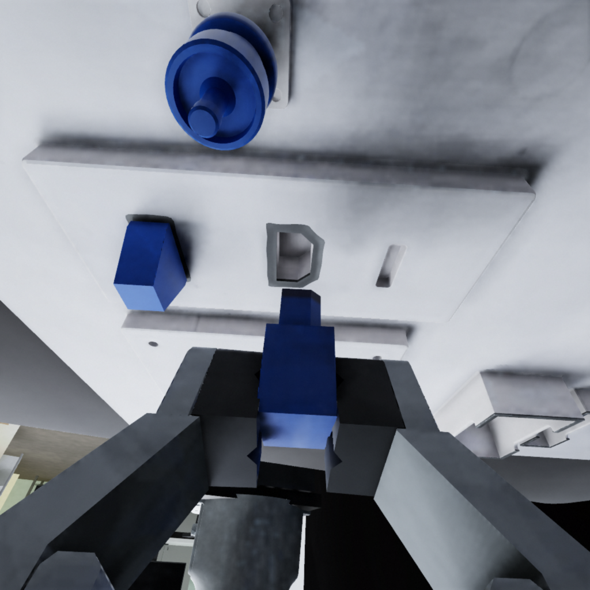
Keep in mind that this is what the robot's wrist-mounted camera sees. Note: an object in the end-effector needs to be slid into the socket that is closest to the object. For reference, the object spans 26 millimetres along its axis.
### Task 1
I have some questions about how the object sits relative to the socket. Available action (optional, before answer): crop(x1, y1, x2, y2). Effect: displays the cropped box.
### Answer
crop(150, 160, 480, 490)
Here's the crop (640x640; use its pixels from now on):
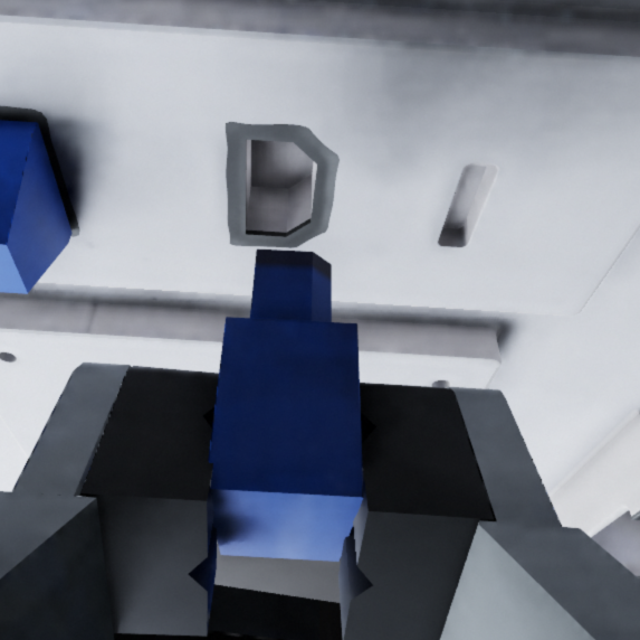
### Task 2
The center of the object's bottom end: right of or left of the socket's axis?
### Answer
Right
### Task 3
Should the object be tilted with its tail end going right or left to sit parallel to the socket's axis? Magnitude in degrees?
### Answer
0°
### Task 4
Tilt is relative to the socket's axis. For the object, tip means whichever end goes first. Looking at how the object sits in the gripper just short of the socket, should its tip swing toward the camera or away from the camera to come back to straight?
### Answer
Its tip should swing 2° away from the camera.
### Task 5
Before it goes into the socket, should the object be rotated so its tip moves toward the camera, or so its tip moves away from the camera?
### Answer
It should be rotated so its tip moves away from the camera.
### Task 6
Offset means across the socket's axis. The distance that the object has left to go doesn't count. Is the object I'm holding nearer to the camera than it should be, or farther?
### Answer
It's nearer than it should be.
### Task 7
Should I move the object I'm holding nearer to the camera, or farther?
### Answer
I should move it farther.
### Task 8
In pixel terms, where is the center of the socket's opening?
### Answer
(279, 193)
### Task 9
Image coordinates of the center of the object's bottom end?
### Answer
(292, 295)
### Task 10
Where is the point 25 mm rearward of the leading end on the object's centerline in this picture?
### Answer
(282, 519)
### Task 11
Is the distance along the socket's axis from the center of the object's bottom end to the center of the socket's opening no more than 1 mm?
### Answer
No
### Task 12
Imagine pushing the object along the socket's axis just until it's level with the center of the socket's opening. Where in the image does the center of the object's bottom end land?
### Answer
(297, 172)
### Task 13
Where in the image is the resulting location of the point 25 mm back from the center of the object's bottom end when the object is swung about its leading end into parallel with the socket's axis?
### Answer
(283, 515)
